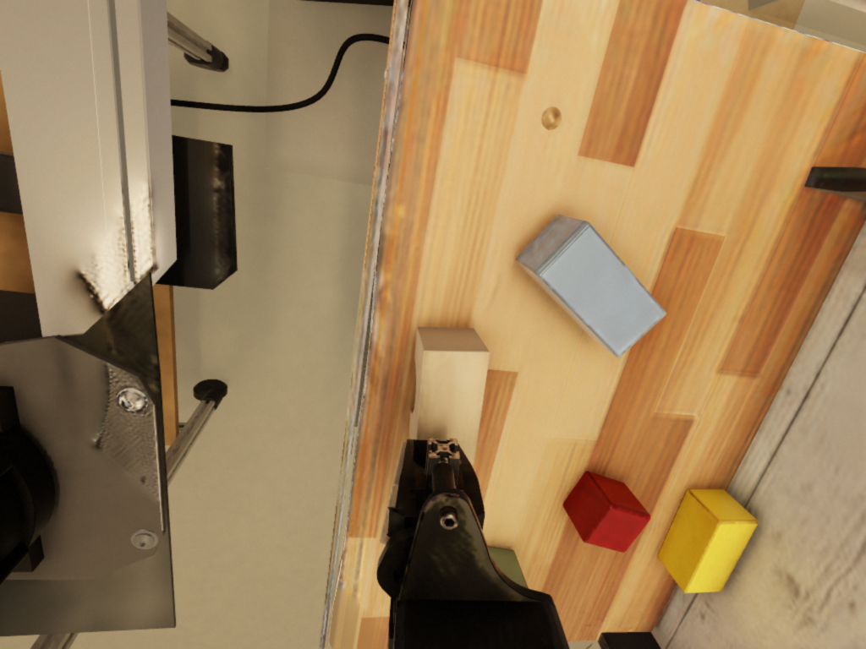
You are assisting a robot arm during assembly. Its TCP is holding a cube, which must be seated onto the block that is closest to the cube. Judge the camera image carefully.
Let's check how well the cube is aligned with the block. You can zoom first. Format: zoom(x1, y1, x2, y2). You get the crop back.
zoom(150, 239, 560, 649)
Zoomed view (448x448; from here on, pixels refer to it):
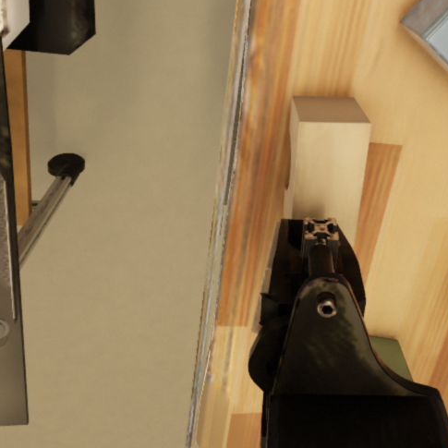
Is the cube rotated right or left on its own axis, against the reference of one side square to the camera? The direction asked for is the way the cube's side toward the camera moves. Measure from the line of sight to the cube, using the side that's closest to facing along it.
Right
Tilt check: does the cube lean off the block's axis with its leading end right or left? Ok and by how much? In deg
Right, 10 deg
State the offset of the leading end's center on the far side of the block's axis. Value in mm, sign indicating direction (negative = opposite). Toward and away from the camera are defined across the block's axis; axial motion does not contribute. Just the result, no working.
25
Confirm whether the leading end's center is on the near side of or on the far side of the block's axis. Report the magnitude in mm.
Far side, 25 mm
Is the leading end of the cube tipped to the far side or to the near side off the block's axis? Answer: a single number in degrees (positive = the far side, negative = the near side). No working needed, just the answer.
5
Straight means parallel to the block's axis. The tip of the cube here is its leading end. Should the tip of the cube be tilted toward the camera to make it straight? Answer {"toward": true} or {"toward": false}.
{"toward": true}
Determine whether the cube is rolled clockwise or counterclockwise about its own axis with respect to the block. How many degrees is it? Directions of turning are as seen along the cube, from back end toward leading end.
Clockwise, 8 deg
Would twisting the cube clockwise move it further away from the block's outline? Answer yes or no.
Yes
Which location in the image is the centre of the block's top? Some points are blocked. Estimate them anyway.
(328, 189)
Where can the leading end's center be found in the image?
(302, 257)
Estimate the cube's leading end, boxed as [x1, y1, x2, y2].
[262, 219, 345, 292]
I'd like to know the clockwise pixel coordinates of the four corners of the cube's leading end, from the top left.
(276, 219), (345, 234), (327, 292), (262, 278)
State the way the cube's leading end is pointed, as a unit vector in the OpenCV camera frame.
[0.04, -0.31, 0.95]
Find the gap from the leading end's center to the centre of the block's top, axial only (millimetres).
6 mm
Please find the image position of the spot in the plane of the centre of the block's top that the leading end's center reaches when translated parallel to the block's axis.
(300, 247)
